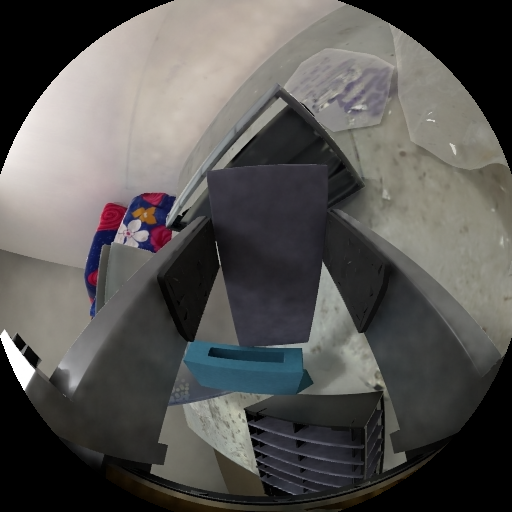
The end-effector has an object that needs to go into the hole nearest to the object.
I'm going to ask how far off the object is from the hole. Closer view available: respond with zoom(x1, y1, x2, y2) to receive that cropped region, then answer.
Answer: zoom(120, 120, 430, 430)
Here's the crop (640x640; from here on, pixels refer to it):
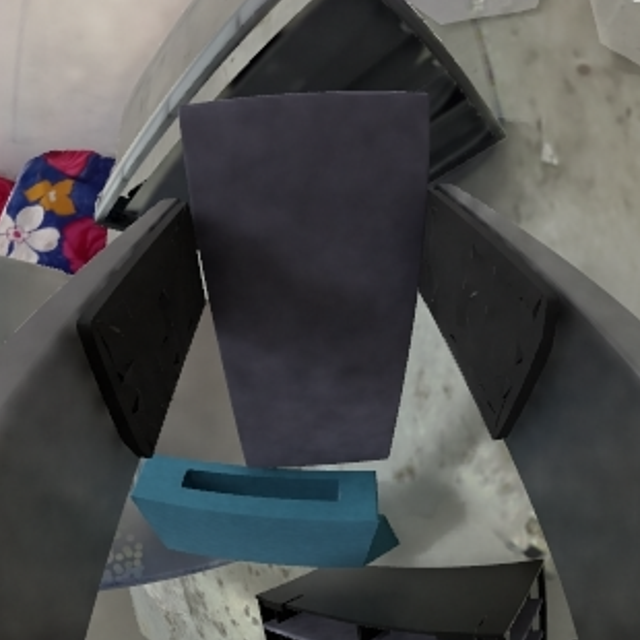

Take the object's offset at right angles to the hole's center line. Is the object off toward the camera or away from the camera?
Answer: away from the camera

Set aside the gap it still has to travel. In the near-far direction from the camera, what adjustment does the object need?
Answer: Move it nearer the camera.

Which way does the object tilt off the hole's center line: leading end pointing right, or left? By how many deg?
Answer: Right, 1 deg

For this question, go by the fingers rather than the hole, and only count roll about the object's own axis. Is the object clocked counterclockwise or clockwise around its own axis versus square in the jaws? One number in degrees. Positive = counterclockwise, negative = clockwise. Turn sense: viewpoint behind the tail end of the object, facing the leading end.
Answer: 1

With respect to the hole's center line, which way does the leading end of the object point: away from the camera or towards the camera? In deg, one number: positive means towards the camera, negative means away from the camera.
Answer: -1

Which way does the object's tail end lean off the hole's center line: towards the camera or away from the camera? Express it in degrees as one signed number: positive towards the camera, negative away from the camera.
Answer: 1

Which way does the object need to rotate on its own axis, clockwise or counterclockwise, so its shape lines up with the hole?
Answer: Clockwise

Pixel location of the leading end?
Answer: (318, 463)

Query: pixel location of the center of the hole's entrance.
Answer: (259, 486)

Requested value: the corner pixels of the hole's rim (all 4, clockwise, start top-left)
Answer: (186, 467), (341, 479), (340, 501), (180, 487)

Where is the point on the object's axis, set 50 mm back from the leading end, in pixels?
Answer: (316, 347)

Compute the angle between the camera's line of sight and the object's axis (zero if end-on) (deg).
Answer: 33 deg

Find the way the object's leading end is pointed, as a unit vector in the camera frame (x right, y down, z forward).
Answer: [0.07, 0.87, 0.49]

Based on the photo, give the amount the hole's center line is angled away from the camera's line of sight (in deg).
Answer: 31 deg

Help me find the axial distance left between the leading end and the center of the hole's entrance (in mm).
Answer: 3.3 mm

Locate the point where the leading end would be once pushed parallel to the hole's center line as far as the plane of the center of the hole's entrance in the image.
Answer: (317, 468)

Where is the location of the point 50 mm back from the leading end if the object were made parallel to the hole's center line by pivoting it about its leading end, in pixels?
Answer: (320, 345)

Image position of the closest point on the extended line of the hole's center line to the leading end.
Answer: (258, 481)
